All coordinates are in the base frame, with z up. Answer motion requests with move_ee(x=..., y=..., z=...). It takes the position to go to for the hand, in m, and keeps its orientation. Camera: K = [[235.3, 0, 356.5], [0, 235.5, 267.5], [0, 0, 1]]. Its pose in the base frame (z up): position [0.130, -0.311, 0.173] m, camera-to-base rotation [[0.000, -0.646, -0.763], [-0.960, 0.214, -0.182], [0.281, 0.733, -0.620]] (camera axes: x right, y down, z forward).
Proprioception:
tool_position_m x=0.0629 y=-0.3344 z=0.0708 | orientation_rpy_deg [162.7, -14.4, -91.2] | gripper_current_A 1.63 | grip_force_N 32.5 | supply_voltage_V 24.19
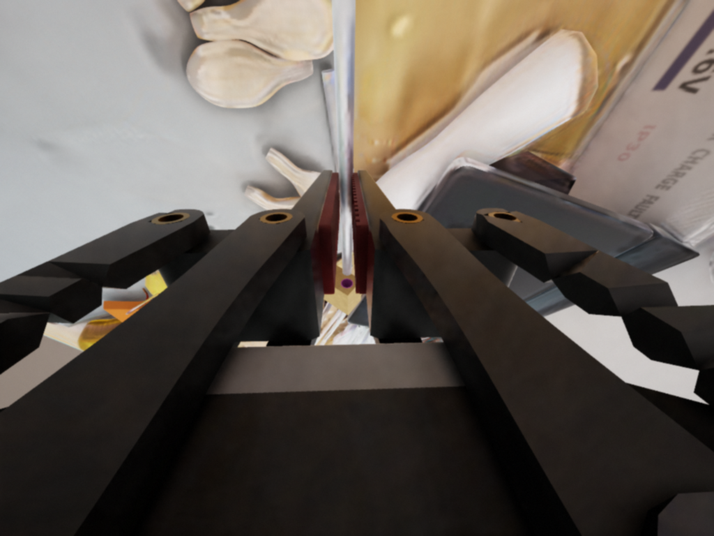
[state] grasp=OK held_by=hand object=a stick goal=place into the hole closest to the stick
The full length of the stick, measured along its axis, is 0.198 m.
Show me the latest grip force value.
32.5 N

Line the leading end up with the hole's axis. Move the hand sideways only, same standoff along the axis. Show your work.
Now at x=0.0629 y=-0.3344 z=0.0708
Move by x=0.0000 y=0.0008 z=0.0022
x: 0.0629 + 0.0000 = 0.0629
y: -0.3344 + 0.0008 = -0.3336
z: 0.0708 + 0.0022 = 0.0730
Final answer: move_ee(x=0.0629, y=-0.3336, z=0.0730)
